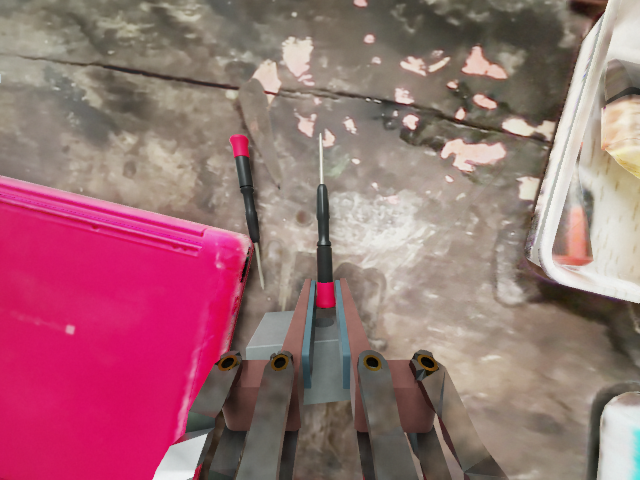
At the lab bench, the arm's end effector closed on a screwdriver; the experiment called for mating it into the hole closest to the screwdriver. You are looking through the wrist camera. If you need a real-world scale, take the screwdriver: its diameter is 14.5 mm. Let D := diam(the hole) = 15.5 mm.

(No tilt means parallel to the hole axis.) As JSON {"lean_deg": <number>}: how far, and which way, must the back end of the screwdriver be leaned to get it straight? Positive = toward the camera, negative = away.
{"lean_deg": 4}
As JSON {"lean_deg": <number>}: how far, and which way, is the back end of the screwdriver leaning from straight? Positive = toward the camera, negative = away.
{"lean_deg": -4}
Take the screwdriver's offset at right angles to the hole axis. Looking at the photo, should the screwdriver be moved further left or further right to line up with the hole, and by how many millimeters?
Further left, 2.7 mm
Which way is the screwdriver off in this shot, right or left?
It's off to the right.
